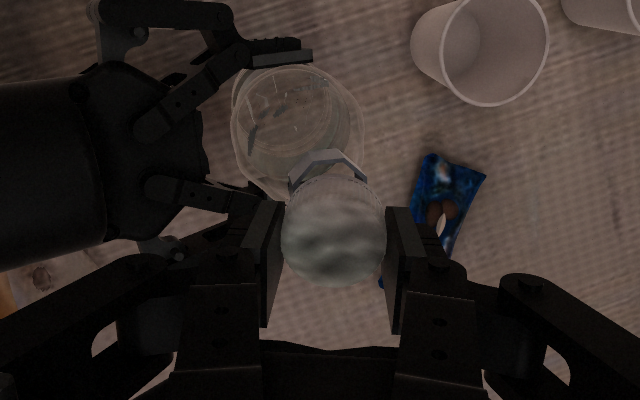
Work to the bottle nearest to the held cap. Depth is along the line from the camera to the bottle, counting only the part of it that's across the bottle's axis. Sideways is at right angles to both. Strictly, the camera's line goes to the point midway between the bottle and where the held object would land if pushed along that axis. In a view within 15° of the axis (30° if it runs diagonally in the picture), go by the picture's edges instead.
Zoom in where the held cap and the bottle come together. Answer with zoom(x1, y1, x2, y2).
zoom(220, 150, 410, 340)
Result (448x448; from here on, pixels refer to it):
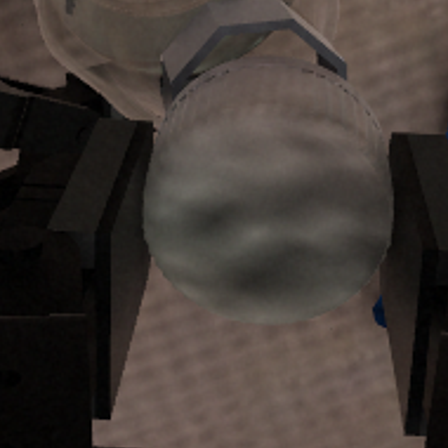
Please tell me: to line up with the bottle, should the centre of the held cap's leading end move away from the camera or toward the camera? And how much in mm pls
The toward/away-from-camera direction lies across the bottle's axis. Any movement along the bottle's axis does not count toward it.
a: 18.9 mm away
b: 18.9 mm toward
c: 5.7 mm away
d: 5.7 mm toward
d
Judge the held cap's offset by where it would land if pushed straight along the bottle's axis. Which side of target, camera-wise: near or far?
Far.
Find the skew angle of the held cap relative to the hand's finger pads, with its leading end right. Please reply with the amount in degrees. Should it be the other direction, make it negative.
0
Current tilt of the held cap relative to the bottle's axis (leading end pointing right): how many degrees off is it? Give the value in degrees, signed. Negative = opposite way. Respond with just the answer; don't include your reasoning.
+13
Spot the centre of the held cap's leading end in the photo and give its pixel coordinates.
(270, 161)
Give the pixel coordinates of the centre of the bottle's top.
(261, 107)
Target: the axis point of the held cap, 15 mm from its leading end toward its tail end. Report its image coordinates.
(267, 217)
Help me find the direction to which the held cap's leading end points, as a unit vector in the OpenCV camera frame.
[0.05, -0.43, 0.90]
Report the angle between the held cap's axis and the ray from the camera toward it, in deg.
28°
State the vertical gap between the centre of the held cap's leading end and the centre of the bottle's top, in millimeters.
4.8 mm
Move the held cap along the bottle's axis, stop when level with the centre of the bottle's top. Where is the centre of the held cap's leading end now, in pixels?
(263, 149)
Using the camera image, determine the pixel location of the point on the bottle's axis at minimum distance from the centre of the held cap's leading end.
(267, 119)
